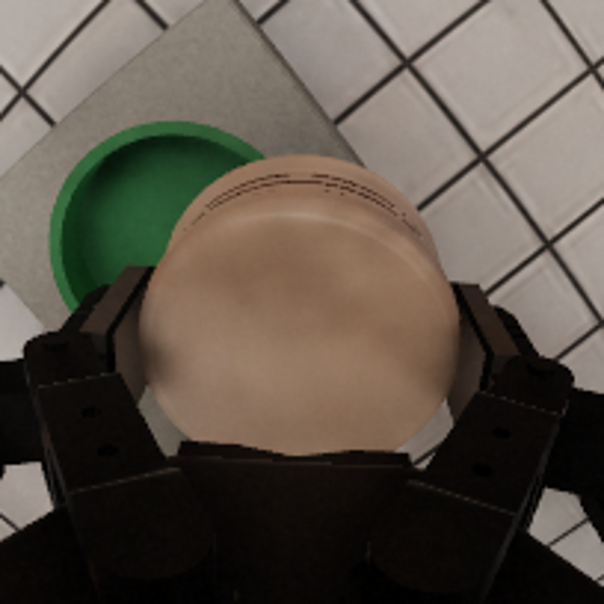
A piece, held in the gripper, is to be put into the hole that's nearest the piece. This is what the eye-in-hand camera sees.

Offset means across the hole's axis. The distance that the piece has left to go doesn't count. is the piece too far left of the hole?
no
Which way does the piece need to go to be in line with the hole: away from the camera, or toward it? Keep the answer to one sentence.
It needs to go away from the camera.
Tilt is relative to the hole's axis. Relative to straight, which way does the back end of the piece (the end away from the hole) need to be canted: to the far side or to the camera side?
Camera side
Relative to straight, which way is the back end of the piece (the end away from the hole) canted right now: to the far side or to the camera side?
Far side
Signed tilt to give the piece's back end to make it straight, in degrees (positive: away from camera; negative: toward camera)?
-6°
